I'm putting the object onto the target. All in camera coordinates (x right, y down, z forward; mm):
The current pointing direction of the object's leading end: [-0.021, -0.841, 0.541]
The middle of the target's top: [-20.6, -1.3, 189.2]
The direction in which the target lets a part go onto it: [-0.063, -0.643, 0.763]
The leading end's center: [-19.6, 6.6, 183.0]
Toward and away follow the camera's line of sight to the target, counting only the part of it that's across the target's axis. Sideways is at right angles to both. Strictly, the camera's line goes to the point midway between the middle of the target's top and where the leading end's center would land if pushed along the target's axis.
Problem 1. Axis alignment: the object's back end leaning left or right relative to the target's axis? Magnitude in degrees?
1 degree left

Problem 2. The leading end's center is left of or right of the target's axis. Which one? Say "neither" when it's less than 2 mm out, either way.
neither

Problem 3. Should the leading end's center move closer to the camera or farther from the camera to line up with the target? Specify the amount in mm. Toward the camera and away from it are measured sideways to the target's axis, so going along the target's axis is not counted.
2.0 mm closer

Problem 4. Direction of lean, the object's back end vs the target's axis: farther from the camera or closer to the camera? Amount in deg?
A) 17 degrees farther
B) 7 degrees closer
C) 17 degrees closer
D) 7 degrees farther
A
